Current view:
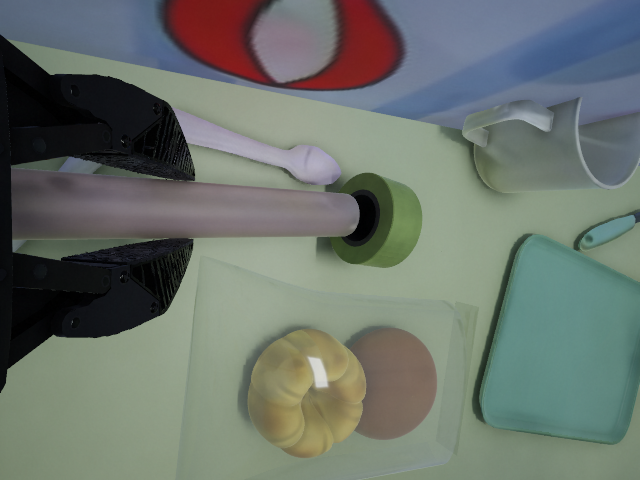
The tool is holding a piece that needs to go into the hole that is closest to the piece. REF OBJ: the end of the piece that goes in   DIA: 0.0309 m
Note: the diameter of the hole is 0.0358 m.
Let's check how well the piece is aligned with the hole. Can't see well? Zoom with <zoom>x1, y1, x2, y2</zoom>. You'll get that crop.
<zoom>210, 80, 450, 320</zoom>
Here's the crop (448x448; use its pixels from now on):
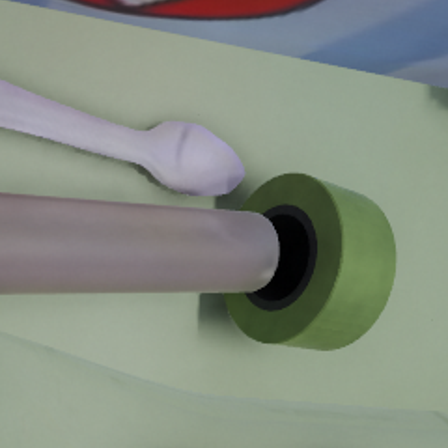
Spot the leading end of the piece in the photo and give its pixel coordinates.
[255, 252]
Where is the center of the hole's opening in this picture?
[275, 257]
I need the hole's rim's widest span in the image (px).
89 px
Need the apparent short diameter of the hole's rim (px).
61 px
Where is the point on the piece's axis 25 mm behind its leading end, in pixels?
[201, 250]
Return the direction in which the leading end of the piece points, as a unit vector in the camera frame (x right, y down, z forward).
[0.81, -0.01, 0.59]
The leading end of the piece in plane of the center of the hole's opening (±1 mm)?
no
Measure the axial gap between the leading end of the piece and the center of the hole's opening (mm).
13.5 mm
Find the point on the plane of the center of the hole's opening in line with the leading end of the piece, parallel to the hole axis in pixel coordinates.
[280, 258]
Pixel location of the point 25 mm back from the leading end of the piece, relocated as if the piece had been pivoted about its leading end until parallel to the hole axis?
[203, 240]
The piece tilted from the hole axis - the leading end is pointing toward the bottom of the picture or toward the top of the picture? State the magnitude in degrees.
up, 9°
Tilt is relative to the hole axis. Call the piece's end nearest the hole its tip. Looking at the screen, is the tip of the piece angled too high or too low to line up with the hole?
Too high
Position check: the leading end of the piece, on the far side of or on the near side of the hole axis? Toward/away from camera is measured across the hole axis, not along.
near side
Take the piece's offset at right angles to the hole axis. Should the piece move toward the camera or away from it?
away
